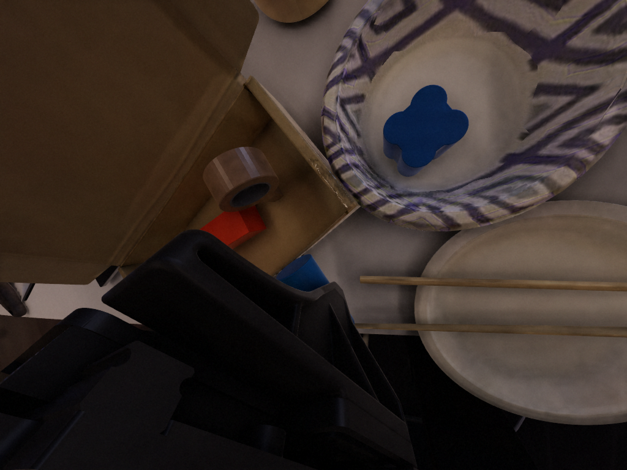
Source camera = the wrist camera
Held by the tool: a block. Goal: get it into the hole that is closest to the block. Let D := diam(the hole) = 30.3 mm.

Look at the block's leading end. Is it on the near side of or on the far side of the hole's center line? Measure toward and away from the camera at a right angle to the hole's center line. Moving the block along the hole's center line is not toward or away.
Near side

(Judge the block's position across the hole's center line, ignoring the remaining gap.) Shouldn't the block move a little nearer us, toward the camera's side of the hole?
No

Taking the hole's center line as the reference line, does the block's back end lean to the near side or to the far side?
Far side

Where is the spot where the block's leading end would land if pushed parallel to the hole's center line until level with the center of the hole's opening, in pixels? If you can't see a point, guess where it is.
(249, 191)

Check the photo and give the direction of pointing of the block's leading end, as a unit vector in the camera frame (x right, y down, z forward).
[-0.54, -0.83, -0.16]

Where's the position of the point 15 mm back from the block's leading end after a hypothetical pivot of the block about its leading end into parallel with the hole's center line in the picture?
(304, 285)

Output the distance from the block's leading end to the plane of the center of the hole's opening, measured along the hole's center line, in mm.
61.5

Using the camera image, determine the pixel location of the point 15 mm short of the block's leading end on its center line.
(305, 283)

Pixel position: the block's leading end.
(293, 266)

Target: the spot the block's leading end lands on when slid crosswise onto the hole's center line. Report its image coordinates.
(292, 266)

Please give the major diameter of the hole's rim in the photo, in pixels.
41

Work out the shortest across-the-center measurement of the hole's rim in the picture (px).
16

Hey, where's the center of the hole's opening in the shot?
(251, 195)

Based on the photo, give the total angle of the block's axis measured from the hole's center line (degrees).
12
